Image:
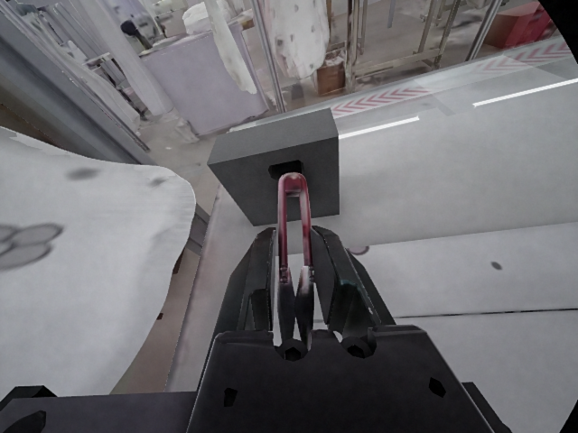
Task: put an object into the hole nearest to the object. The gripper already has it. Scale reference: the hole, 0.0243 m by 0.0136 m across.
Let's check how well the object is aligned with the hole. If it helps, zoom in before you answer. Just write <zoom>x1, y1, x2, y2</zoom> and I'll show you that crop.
<zoom>220, 120, 380, 280</zoom>
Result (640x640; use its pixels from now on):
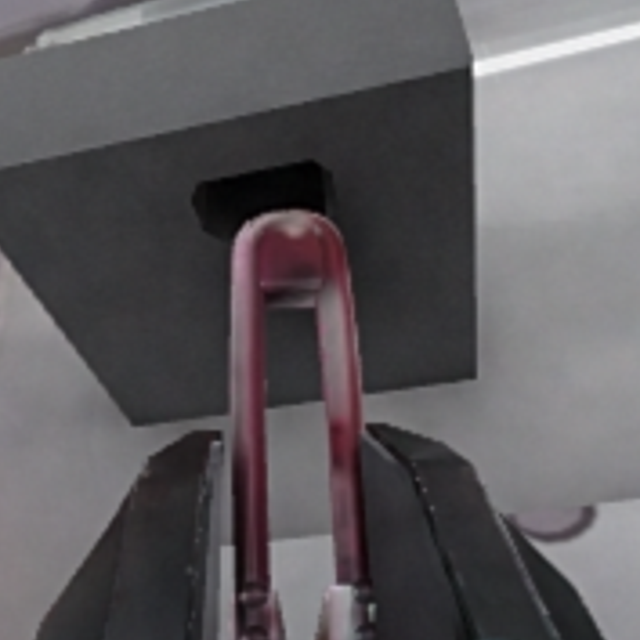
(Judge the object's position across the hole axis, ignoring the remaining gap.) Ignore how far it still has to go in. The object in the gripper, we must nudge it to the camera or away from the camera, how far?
To the camera, 2.6 mm.
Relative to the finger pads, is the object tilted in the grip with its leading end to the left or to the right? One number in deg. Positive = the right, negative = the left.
0
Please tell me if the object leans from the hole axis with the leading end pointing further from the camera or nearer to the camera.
Nearer
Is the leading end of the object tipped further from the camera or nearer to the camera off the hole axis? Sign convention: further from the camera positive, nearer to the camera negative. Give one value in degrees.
-11
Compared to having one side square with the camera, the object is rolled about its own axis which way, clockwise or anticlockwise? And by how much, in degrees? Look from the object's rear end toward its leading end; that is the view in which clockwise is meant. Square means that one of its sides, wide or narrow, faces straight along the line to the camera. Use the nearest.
3° clockwise
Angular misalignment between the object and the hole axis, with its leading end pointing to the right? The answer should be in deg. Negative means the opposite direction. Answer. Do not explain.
-1
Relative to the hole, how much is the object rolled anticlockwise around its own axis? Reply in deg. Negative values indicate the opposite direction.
-13
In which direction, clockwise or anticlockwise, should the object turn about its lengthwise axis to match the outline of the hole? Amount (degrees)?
13° anticlockwise
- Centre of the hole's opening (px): (264, 202)
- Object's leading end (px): (288, 218)
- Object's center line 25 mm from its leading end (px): (293, 347)
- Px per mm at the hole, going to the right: 5.8
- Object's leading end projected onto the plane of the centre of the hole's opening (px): (288, 213)
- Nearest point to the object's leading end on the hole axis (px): (264, 207)
